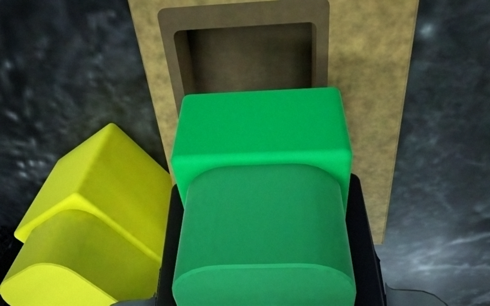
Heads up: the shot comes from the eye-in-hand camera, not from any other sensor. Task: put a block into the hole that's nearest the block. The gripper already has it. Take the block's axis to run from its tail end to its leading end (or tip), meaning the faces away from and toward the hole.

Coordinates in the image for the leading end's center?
(267, 193)
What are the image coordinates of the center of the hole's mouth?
(253, 139)
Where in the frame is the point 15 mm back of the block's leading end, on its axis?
(268, 244)
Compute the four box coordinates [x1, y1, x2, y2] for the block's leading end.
[181, 85, 340, 263]
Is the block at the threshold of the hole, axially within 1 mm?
no
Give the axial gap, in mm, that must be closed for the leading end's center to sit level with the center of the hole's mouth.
20 mm
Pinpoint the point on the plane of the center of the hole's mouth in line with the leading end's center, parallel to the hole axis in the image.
(268, 145)
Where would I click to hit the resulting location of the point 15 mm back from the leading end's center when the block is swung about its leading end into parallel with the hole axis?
(267, 239)
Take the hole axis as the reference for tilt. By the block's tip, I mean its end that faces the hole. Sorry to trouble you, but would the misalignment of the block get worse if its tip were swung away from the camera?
No
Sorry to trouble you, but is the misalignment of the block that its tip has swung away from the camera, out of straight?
No
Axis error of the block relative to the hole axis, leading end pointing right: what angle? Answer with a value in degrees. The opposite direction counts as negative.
-1.1
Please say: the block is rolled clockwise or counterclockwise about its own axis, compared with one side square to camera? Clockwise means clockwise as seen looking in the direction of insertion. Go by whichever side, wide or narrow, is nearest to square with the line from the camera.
counterclockwise
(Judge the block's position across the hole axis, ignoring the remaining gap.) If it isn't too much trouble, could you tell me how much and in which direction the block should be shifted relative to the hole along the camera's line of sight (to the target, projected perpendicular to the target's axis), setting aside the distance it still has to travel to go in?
2 mm toward the camera
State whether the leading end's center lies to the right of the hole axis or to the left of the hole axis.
right
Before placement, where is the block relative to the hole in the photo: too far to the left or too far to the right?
It's too far to the right.
